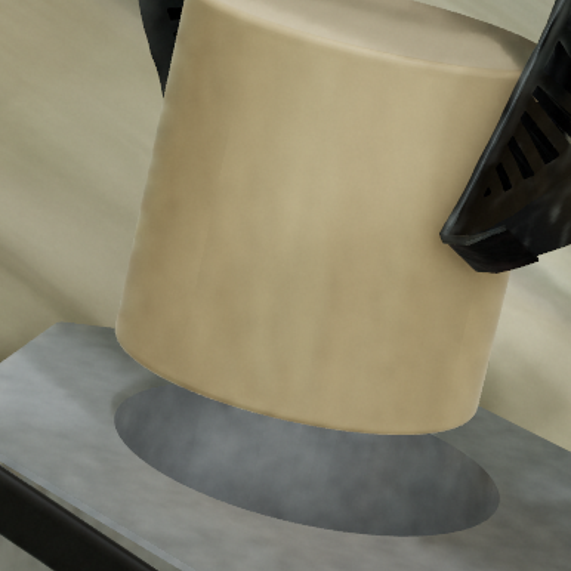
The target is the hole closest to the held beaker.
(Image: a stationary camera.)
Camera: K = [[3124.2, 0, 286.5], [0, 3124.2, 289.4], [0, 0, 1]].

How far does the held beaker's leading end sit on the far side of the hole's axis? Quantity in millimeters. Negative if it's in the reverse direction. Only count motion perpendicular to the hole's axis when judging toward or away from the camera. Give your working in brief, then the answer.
Leading end at (295,370), hole at (307,455)
Gap along the axis ≈ 11.9 mm
Pushed straight in, it lands at (279,441)
Its miss has a component of 7.6 px away from the camera
Scale that way ≈ 2.08 px/mm
Offset = 7.6 / 2.08 = 3.7 mm
Final answer: +3.7

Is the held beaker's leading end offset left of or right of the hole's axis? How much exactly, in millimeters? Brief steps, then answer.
Leading end at (295,370), hole at (307,455)
Gap along the axis ≈ 11.9 mm
Pushed straight in, it lands at (279,441)
Its miss has a component of 30.6 px left
Scale that way ≈ 6.37 px/mm
Offset = 30.6 / 6.37 = 4.8 mm
Final answer: 4.8 mm left

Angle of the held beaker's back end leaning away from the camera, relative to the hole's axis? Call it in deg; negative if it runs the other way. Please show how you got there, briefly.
If it were straight, the held beaker would be seen about 72° from end-on
It's seen about 74° from end-on
Its back end leans 74 - 72 = 2° away from the camera, so its leading end points towards the camera
Final answer: +2
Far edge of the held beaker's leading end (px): (306,325)
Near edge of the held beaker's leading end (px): (282,421)
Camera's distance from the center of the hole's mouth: 48.9 cm
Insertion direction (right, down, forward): [-0.21, 0.94, 0.28]
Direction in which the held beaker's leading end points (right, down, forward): [-0.21, 0.95, 0.24]
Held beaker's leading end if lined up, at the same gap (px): (323,384)
